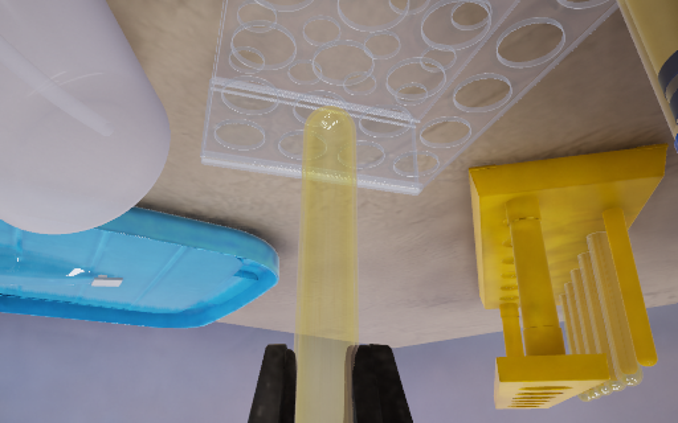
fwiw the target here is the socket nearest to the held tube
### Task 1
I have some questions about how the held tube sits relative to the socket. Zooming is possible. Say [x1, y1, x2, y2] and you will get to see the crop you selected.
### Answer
[200, 10, 490, 300]
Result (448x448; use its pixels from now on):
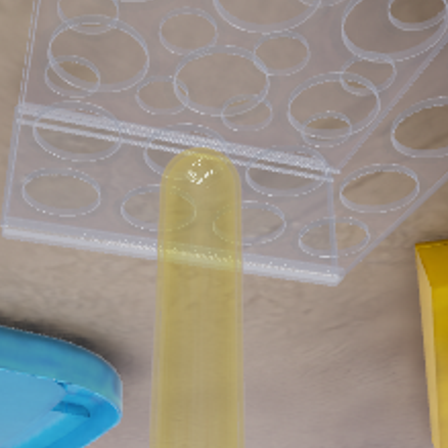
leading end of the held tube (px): [201, 154]
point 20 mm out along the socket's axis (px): [221, 203]
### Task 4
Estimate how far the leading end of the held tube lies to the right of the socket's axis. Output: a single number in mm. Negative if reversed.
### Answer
-2.9
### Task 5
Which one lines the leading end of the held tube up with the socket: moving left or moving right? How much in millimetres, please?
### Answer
2.9 mm right
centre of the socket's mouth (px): [221, 86]
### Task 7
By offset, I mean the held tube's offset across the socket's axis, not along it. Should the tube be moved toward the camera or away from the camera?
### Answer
toward the camera
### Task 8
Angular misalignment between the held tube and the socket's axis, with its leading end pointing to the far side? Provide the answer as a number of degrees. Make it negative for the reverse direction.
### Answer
1.0
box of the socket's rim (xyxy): [175, 54, 267, 115]
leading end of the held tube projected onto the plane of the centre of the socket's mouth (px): [201, 95]
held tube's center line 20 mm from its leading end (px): [199, 278]
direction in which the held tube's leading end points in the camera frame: [0.01, -0.91, 0.42]
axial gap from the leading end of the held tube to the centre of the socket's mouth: 10.6 mm
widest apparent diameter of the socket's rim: 92 px
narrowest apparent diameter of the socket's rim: 61 px
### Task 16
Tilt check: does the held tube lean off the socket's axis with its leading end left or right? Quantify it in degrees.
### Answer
0.3° right
